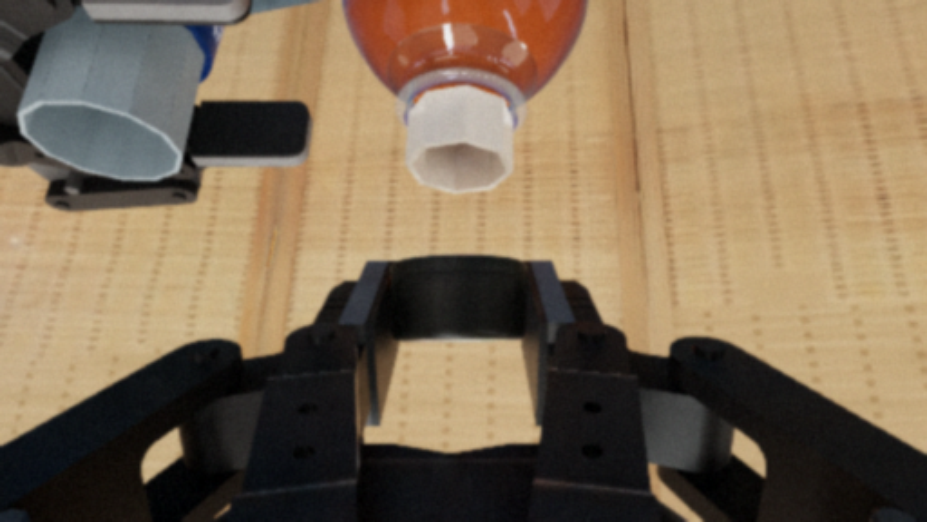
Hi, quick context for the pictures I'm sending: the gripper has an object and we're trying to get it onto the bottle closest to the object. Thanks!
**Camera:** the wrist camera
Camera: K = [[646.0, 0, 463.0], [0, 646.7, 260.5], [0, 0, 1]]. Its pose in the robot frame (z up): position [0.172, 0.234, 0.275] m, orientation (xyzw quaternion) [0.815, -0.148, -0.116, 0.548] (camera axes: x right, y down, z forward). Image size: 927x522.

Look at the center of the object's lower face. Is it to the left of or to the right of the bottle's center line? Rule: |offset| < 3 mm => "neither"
neither
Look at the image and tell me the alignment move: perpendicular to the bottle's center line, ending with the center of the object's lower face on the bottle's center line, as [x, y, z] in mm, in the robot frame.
[1.3, 3.8, 0.0]
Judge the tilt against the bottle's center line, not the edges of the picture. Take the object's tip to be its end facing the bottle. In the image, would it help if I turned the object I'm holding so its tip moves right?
Yes
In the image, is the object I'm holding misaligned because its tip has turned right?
No
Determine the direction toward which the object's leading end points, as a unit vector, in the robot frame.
[0.05, 0.23, -0.97]
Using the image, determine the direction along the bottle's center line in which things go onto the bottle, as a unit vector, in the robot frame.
[0.00, 0.00, -1.00]
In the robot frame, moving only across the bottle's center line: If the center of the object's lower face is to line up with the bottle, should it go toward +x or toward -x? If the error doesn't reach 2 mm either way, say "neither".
neither
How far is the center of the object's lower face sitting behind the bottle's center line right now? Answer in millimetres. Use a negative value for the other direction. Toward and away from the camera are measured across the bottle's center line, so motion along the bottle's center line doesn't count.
4
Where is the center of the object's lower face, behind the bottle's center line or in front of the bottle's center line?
behind
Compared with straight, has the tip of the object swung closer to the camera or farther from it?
closer
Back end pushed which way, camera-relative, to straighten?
Toward the camera.
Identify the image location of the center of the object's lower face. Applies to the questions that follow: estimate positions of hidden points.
(458, 264)
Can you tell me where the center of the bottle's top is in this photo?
(459, 168)
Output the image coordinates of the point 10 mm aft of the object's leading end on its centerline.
(458, 309)
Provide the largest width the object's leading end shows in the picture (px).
136 px
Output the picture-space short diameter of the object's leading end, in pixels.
20 px
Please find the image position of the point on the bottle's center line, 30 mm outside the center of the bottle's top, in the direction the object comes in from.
(455, 289)
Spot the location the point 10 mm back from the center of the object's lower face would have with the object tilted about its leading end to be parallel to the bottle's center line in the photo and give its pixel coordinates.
(456, 307)
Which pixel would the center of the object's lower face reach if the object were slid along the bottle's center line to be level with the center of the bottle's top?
(460, 177)
